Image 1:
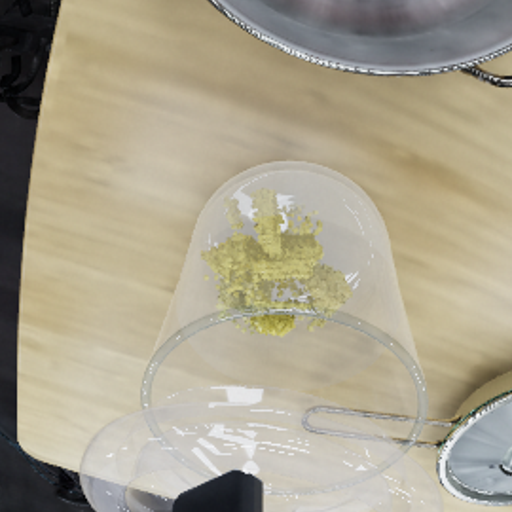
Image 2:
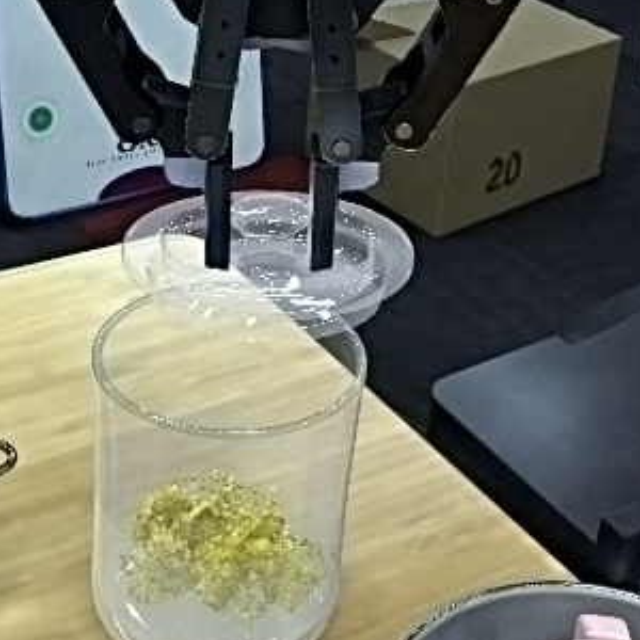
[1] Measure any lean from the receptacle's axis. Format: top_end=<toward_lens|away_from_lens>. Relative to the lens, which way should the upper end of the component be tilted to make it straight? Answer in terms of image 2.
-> top_end=toward_lens
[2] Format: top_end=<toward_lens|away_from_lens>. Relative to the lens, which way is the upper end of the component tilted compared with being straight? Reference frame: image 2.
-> top_end=away_from_lens
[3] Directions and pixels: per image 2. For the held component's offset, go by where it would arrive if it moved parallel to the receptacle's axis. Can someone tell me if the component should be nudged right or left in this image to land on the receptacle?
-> It should be nudged left.
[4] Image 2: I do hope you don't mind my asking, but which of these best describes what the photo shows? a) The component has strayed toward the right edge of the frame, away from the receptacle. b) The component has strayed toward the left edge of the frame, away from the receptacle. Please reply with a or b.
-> a
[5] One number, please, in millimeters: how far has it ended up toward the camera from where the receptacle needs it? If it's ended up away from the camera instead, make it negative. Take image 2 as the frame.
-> +3 mm
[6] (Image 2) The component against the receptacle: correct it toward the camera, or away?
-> away
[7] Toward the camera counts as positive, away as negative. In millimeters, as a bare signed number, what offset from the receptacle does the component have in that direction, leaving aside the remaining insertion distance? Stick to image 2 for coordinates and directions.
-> 3
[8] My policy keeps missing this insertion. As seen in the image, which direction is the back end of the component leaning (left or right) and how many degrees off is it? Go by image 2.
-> Left, 2 degrees
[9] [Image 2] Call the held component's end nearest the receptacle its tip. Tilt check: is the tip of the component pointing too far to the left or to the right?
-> right
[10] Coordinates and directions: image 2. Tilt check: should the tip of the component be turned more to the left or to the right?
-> left
